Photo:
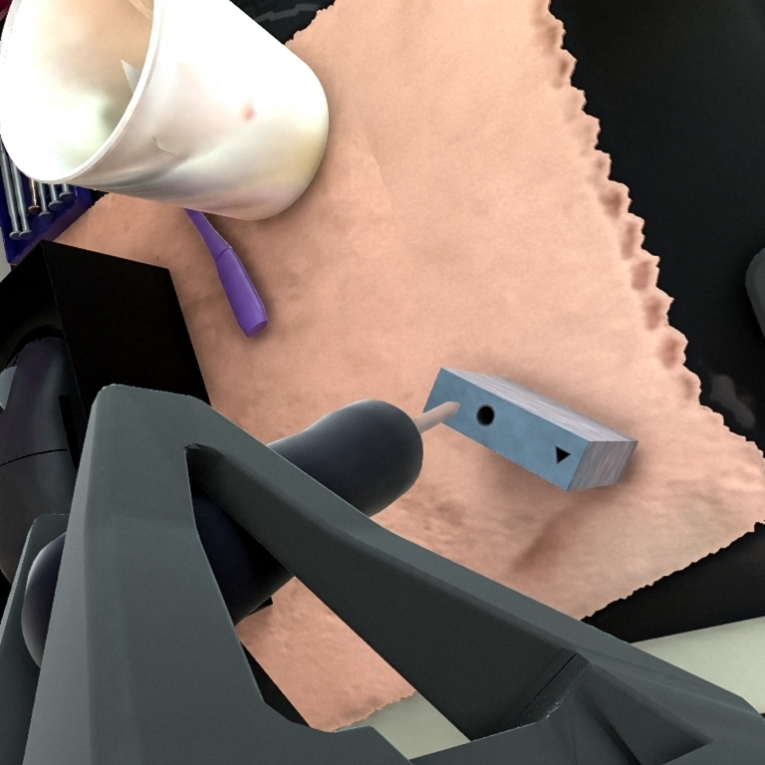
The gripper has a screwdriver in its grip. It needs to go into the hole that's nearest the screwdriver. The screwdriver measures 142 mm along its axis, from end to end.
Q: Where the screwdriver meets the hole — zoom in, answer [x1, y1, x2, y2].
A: [370, 340, 500, 470]
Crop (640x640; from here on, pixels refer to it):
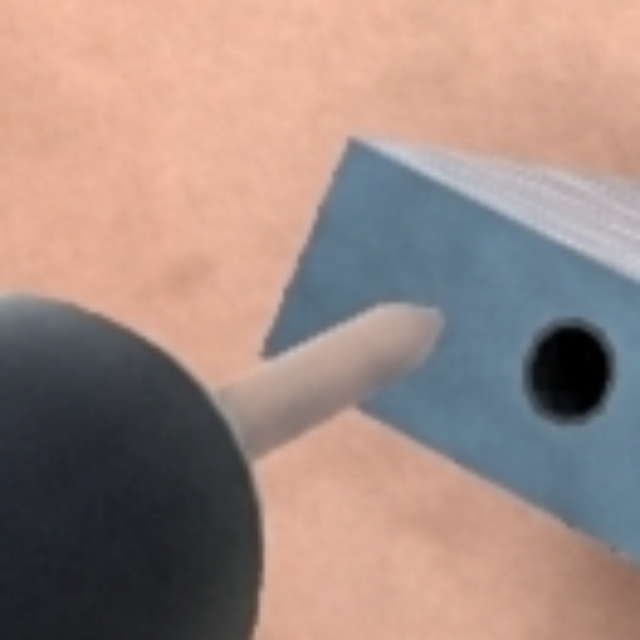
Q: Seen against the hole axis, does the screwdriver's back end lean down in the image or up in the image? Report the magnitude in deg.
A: Down, 11.0°
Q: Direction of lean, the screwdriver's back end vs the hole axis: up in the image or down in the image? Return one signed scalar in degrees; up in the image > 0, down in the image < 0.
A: -11.0
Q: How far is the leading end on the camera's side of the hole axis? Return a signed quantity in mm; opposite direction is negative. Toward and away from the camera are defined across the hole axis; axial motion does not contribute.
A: -1.8
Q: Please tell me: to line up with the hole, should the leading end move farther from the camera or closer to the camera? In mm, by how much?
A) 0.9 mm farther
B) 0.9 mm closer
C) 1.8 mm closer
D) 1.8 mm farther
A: C
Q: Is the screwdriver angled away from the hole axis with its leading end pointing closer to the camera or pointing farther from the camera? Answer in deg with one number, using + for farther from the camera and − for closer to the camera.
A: 12.7
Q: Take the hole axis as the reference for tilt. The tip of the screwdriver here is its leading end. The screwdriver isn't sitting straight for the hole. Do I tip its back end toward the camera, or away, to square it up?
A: Away
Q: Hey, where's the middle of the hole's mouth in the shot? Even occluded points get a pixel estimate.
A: [569, 372]
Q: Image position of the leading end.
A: [434, 318]
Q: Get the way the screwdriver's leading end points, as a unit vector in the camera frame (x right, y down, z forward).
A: [0.38, -0.14, 0.92]
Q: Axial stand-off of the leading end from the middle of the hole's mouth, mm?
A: 13.5 mm
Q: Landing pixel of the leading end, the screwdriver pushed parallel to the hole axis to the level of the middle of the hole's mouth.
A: [544, 327]
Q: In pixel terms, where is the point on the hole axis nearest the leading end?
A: [460, 365]
